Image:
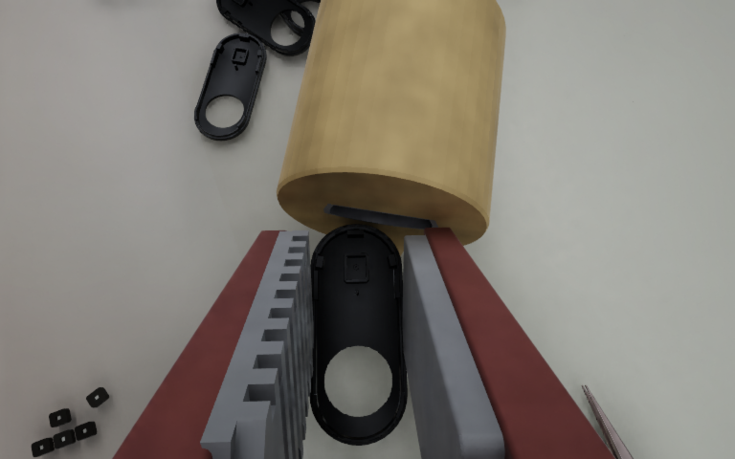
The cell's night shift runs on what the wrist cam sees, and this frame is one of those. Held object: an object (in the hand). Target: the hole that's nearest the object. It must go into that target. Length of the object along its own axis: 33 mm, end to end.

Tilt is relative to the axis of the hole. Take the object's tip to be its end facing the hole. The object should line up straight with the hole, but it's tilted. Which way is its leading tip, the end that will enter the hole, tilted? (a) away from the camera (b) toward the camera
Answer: b
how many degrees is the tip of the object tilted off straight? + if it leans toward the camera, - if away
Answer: +3°
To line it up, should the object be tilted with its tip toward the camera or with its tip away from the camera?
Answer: Tilt it 3° with its tip away from the camera.
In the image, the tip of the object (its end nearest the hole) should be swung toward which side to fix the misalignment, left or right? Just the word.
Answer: right
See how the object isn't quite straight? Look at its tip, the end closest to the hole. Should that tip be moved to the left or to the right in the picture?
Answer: Right
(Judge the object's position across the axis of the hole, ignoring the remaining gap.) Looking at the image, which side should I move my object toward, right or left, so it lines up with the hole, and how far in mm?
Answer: Right, 3.7 mm
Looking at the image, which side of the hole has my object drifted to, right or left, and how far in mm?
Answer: Left, 3.7 mm
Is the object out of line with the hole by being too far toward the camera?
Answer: No
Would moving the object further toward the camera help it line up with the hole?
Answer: Yes
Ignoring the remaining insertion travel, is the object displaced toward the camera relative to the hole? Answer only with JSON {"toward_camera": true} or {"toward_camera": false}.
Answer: {"toward_camera": false}
